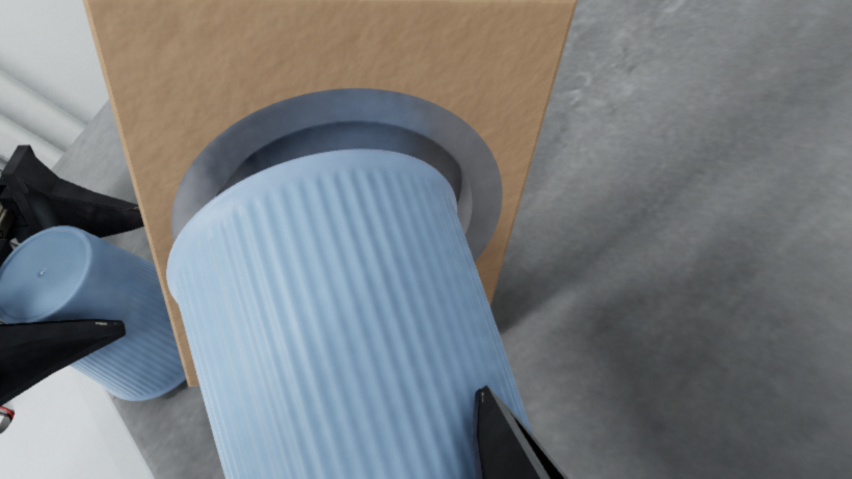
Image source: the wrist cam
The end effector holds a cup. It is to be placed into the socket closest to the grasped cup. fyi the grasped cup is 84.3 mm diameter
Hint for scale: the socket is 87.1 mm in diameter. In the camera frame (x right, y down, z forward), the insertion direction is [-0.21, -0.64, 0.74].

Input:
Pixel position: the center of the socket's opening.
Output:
[346, 228]

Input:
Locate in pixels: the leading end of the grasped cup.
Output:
[322, 249]

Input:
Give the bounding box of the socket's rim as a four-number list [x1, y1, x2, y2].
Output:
[210, 120, 471, 310]

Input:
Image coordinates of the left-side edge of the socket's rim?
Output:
[212, 249]

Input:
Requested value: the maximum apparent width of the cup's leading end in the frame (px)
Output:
298 px

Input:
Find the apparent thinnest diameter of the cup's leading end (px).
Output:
162 px

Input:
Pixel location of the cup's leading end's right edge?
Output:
[454, 211]

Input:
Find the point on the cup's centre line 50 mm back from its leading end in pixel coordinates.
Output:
[373, 414]

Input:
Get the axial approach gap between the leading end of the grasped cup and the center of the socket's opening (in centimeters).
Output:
1.99 cm

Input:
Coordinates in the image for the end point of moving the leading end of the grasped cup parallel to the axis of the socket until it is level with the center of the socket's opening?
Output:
[316, 204]

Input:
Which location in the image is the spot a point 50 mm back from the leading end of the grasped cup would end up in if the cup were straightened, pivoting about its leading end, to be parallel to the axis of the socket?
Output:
[341, 407]

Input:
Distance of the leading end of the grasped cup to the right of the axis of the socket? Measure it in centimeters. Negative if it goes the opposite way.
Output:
-0.85

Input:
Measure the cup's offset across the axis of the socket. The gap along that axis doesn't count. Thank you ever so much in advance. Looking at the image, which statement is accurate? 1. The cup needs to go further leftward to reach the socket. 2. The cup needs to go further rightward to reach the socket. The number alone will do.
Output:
2

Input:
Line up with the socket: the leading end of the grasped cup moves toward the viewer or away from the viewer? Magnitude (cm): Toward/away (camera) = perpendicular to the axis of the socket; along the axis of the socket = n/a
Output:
Away, 1.30 cm

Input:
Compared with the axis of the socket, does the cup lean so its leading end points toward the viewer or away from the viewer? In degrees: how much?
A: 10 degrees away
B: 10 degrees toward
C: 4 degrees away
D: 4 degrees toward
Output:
B

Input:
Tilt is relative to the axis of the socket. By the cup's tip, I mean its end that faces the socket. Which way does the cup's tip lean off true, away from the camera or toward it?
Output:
Toward

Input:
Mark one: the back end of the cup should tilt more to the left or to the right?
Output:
left

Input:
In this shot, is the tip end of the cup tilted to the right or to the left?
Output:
It's tilted to the left.
